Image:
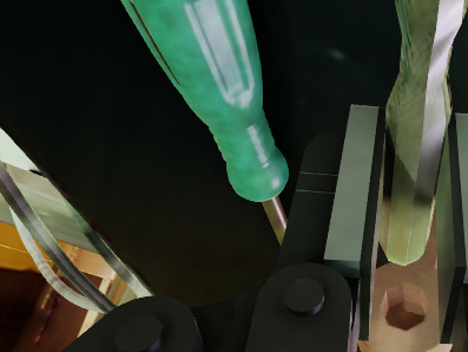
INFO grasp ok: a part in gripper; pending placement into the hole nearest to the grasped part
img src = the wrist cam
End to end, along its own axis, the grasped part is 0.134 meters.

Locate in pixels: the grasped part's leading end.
(402, 245)

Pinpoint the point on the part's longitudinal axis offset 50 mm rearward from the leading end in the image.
(418, 99)

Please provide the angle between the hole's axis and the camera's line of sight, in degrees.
26°

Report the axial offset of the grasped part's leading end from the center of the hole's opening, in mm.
24.4 mm

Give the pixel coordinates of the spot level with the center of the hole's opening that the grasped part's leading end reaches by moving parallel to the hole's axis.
(406, 293)

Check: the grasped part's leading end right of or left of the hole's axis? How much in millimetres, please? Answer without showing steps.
right, 0.8 mm

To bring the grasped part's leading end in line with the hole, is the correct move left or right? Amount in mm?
left, 0.8 mm

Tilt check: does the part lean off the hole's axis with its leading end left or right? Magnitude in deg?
left, 5°

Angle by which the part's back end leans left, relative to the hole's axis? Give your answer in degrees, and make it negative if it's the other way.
-5

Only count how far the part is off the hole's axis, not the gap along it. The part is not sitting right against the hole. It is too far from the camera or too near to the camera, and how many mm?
Too far from the camera, by 3.6 mm.

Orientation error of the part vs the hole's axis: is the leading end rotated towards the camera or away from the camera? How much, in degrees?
away, 2°

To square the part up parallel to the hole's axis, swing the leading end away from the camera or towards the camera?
towards
